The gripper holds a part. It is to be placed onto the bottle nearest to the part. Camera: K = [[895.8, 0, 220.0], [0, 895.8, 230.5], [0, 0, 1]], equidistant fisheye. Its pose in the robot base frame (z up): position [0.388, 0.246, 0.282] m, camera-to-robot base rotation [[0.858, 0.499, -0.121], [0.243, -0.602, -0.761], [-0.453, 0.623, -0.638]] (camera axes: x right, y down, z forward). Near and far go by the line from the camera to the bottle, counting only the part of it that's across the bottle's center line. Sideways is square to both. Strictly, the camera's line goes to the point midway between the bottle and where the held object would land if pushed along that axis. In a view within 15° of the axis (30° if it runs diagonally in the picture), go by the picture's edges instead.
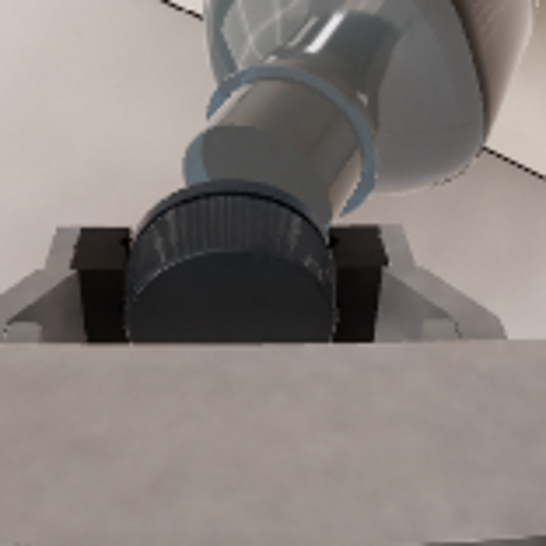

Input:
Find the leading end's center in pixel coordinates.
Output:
(230, 260)

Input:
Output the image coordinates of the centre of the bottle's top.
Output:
(255, 193)

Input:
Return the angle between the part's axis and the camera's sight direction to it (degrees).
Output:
41 deg

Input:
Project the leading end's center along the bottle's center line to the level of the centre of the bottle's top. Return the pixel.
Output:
(256, 222)

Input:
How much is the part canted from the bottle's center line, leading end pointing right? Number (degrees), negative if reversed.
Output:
-22

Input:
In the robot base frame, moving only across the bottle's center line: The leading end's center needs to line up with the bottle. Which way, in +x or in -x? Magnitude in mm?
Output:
-x, 2.6 mm

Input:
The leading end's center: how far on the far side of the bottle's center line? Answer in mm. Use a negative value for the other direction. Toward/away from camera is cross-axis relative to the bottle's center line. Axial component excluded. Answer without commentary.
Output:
6.6

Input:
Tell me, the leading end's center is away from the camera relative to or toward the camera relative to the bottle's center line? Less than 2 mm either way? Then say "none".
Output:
Away

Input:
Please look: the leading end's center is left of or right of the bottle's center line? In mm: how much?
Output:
Right, 3.5 mm

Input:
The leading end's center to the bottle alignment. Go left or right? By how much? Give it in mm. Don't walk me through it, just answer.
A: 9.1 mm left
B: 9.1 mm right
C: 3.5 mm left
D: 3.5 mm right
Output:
C

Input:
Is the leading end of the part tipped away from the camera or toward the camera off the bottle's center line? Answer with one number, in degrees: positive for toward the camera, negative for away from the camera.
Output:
-16

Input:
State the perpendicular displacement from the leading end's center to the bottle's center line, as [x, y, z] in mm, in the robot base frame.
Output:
[-2.6, 7.0, 0.0]

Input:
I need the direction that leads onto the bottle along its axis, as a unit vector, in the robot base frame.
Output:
[0.00, 0.00, -1.00]
